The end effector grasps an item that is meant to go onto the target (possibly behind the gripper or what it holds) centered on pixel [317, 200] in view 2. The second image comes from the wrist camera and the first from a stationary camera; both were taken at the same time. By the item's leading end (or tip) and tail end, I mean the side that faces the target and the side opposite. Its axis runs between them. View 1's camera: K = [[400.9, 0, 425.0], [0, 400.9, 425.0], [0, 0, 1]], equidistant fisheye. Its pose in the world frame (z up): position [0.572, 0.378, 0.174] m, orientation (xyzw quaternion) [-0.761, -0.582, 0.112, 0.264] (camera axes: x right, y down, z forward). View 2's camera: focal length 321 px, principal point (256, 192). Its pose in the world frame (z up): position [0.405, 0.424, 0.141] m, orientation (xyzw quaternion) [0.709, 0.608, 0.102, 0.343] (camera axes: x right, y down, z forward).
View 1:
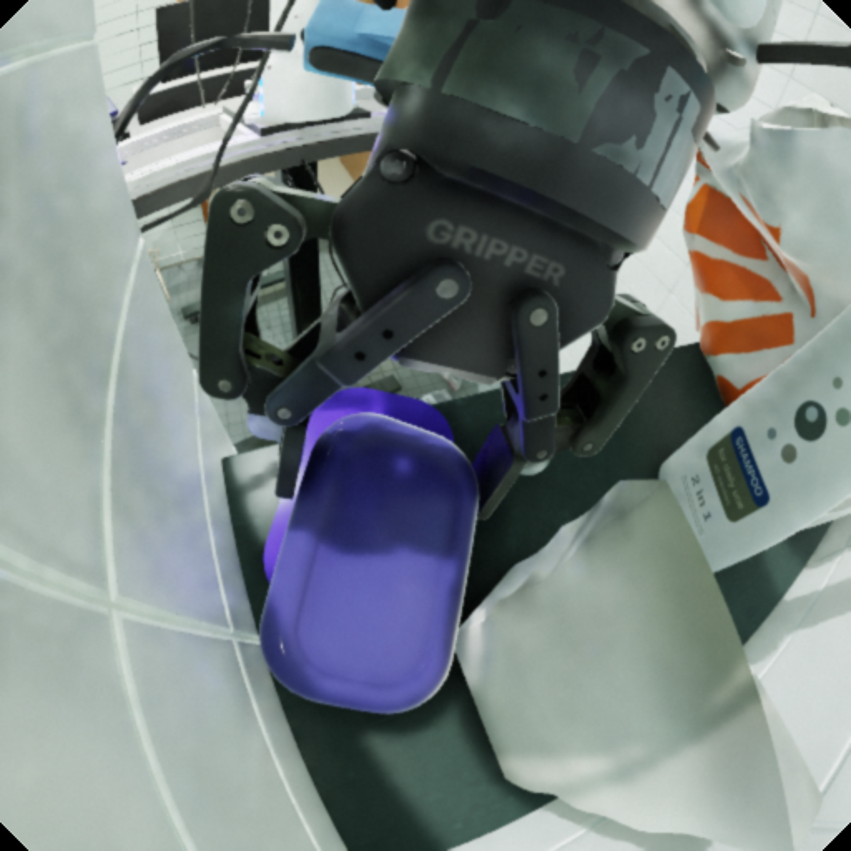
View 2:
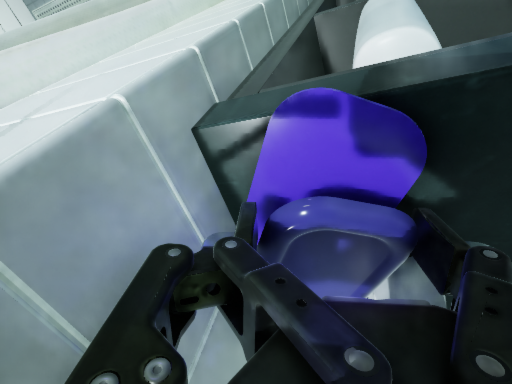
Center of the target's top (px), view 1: (364, 493)
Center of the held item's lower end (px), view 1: (378, 559)
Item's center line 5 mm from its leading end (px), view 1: (382, 558)
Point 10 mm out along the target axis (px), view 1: (364, 484)
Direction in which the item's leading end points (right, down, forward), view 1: [-0.36, 0.40, 0.84]
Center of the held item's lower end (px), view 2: (316, 270)
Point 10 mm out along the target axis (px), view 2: (315, 213)
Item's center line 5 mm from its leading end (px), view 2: (316, 278)
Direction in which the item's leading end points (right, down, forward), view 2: [0.05, -0.72, 0.69]
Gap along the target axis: 17.4 mm
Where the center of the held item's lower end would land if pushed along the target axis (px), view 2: (320, 245)
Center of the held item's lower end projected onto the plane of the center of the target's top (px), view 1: (377, 569)
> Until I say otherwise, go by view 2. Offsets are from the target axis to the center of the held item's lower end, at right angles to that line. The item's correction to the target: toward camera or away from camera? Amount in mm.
Toward camera, 32.8 mm.
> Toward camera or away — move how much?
32.8 mm toward the camera.
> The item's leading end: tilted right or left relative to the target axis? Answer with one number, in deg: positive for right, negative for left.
-13
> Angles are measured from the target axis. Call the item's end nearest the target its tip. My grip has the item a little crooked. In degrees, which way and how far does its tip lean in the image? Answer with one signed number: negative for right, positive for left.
13°
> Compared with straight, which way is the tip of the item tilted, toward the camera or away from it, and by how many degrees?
Toward the camera, 7°
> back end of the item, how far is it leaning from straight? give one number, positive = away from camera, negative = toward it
+7°
